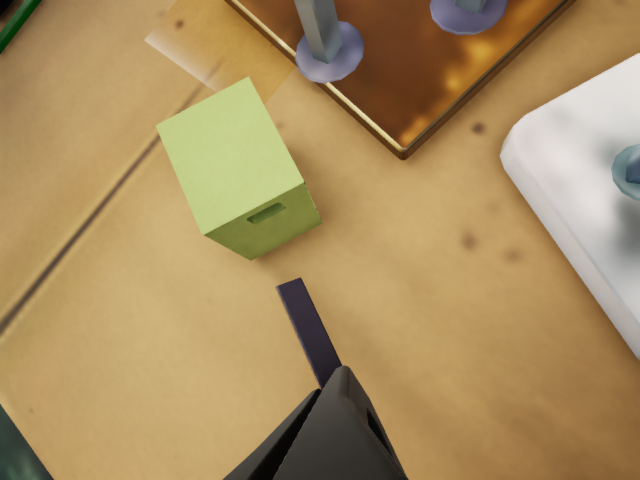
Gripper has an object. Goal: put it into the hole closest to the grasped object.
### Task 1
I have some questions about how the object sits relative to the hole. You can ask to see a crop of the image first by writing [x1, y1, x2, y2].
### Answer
[140, 150, 390, 400]
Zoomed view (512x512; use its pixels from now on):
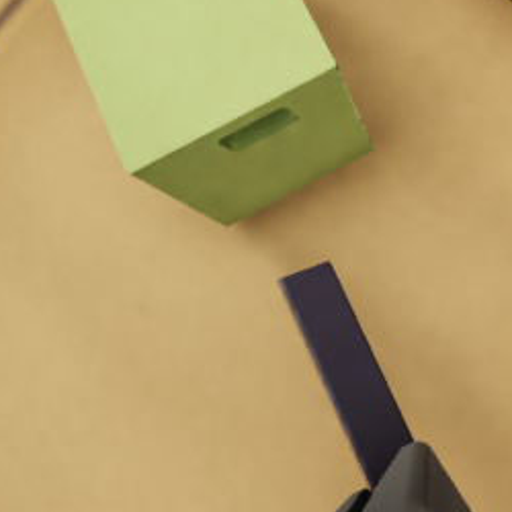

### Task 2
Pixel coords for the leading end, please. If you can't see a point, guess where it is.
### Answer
(302, 269)

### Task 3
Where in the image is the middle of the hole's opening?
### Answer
(259, 130)

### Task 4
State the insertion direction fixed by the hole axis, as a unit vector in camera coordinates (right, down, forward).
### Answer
[-0.44, -0.86, 0.26]

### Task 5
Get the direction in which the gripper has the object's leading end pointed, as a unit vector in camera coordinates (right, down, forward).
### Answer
[-0.43, -0.86, 0.28]

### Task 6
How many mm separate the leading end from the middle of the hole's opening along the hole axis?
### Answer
26.2 mm

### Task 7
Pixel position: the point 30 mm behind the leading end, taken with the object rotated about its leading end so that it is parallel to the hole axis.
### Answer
(386, 445)

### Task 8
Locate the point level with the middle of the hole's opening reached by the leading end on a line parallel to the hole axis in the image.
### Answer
(237, 133)

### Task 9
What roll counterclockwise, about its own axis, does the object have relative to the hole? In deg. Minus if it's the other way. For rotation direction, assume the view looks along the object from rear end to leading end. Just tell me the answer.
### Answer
-26

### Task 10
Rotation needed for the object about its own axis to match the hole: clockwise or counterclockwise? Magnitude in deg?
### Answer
counterclockwise, 26 deg

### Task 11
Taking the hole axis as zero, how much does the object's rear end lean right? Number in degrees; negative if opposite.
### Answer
-1

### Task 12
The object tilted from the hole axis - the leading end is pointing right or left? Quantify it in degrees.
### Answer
right, 1 deg

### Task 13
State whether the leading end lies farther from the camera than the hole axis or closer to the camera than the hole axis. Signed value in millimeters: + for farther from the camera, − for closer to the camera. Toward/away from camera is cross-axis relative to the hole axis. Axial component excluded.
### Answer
-2.8

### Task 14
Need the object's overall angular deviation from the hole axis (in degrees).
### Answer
1 deg

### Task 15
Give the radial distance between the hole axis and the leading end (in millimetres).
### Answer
4.5 mm
